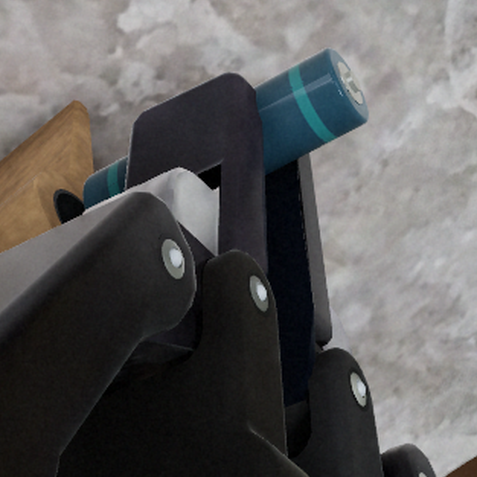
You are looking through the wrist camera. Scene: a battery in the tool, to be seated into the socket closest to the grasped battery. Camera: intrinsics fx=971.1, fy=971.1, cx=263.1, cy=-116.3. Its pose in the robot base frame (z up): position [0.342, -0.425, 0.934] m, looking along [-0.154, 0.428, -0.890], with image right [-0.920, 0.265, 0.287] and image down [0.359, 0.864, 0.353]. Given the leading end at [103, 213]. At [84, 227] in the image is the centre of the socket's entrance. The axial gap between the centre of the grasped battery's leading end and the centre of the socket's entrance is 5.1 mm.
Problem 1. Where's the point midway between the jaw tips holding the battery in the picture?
[222, 132]
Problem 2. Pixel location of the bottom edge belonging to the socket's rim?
[108, 260]
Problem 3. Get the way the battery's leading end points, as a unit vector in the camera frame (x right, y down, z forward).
[-0.84, 0.50, 0.20]
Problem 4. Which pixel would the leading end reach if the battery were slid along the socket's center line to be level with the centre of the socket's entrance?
[80, 232]
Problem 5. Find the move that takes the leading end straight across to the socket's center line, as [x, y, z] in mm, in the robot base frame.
[-0.5, 1.2, -2.4]
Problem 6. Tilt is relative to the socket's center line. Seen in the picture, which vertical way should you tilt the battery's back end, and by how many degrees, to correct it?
Up, 11°
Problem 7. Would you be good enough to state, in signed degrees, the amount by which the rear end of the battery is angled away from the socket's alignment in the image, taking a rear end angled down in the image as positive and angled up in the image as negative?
+11°
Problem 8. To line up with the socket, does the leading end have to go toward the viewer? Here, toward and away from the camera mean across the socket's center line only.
No
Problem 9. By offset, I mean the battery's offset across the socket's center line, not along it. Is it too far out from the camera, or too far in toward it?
Too far in toward the camera, 2.8 mm.
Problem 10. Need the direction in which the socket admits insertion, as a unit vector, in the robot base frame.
[0.94, 0.35, 0.00]
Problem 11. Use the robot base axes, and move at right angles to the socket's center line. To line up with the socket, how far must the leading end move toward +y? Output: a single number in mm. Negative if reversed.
1.2
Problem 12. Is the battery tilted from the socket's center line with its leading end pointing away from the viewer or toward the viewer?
Away
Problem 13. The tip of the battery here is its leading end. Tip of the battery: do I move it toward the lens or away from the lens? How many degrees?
Toward the lens, 10°
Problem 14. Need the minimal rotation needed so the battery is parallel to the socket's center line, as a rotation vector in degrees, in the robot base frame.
[5, -13, 3]
